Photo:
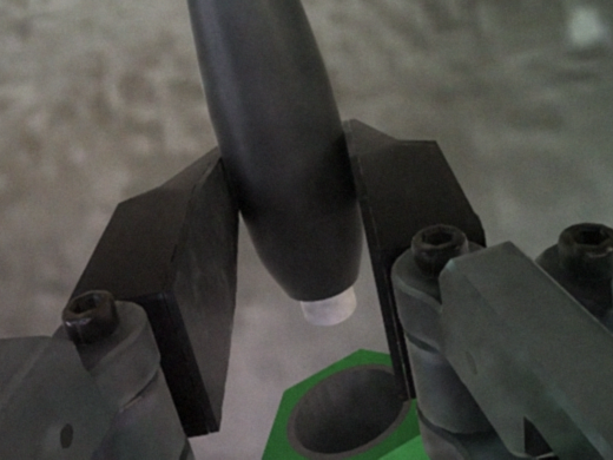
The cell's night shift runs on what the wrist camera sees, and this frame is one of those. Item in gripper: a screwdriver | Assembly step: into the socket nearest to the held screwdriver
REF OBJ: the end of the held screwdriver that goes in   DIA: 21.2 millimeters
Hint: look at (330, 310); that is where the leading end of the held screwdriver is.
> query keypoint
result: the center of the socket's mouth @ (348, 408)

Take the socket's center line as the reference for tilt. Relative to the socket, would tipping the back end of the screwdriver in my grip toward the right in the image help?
No
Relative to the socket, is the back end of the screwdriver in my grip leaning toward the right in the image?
Yes
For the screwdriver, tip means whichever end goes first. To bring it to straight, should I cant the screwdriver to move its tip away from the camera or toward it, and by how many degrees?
Tip toward the camera, 6°
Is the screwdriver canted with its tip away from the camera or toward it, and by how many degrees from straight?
Tip away from the camera, 6°
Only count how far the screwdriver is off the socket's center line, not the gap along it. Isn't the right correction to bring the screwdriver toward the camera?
Yes
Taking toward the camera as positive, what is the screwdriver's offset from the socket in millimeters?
-4.4 mm
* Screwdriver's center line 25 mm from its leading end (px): (298, 196)
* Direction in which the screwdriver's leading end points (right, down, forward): [0.25, 0.91, 0.32]
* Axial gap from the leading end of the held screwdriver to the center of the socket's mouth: 17.9 mm
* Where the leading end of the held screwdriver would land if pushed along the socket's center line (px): (363, 386)
